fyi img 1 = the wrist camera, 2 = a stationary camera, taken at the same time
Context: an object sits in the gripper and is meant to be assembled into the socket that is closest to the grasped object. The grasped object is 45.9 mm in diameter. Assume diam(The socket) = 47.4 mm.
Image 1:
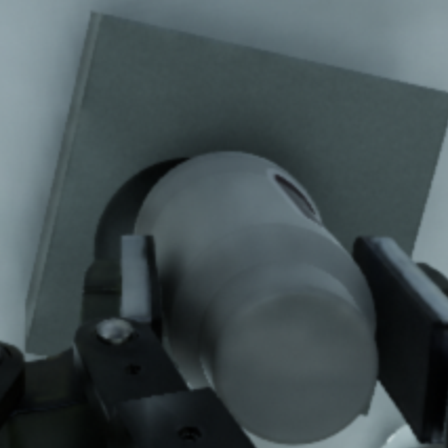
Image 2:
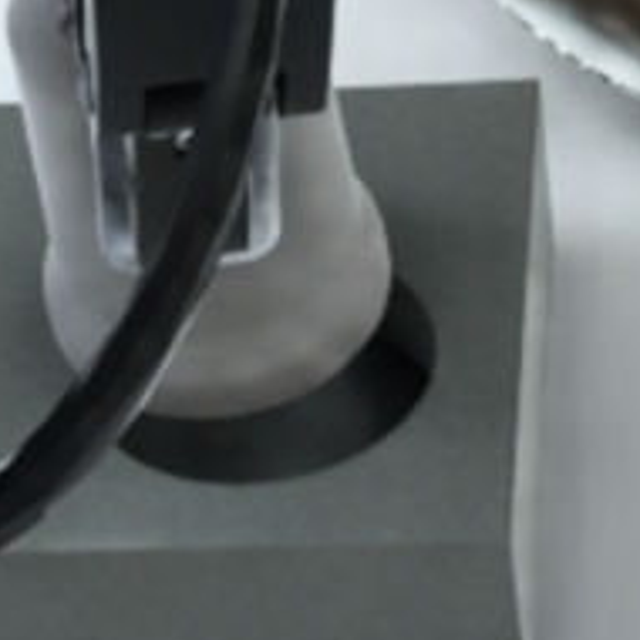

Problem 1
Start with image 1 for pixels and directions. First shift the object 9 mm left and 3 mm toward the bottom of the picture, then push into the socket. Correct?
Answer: Not yet. Tilt the object's back end 6° right, pivoting on its leading end. Then make that move, and slide it straight in.
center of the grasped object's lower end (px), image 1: x=224, y=241
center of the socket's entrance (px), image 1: x=186, y=249
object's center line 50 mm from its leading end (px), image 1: x=264, y=318
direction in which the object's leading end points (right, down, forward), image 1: [0.03, -0.09, 1.00]
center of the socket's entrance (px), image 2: x=259, y=360
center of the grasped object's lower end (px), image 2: x=221, y=294
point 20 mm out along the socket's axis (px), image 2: x=238, y=247
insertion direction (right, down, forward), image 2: [0.14, 0.70, 0.70]
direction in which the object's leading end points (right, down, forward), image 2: [0.16, 0.62, 0.76]
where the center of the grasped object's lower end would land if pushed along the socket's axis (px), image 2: x=226, y=322
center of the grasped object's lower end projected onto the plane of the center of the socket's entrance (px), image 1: x=219, y=235
